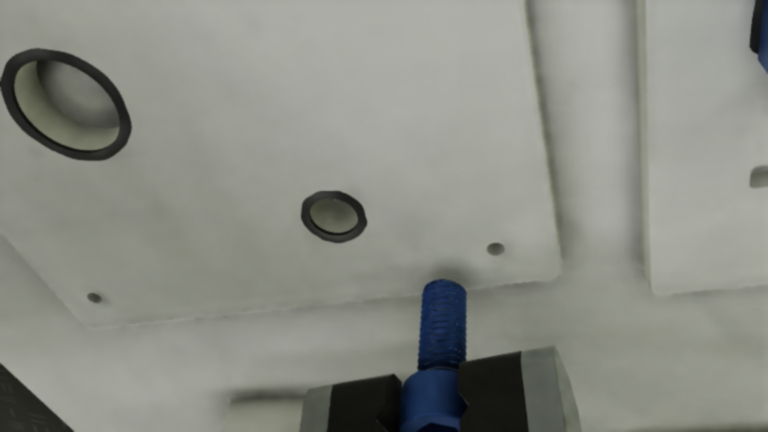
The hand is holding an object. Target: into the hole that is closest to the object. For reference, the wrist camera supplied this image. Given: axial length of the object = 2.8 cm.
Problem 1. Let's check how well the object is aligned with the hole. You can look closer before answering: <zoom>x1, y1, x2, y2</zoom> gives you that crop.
<zoom>250, 32, 650, 432</zoom>
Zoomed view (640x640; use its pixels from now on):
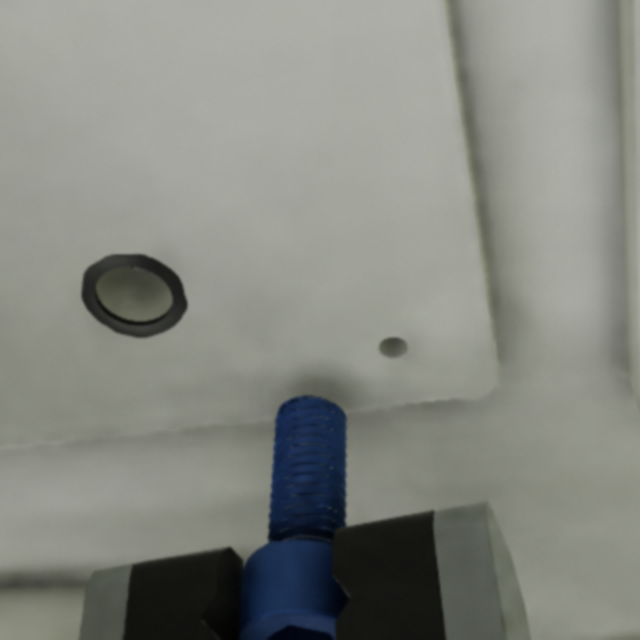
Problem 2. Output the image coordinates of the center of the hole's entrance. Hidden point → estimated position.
[133, 296]
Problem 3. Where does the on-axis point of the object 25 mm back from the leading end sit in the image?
[304, 615]
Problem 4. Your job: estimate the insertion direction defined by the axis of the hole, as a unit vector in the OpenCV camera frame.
[0.11, -0.66, 0.75]
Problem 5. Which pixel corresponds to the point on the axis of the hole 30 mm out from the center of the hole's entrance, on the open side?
[79, 507]
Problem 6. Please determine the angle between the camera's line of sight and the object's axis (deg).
52 degrees
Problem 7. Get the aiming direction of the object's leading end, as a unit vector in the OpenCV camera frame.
[0.10, -0.70, 0.70]
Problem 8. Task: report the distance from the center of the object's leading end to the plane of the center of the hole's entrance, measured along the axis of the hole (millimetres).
7 mm
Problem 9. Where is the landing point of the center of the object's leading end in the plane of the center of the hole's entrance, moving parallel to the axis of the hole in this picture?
[313, 373]
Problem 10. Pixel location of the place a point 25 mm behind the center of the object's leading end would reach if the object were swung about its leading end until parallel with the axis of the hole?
[301, 607]
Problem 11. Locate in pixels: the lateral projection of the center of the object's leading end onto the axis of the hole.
[123, 337]
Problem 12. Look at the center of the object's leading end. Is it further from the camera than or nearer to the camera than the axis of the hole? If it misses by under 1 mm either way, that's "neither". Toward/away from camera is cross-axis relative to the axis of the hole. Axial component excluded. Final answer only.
further
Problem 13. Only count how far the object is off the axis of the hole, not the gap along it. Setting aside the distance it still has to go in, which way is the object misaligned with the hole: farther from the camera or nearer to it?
Farther
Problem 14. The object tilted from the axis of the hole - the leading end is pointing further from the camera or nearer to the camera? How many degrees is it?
nearer, 4 degrees
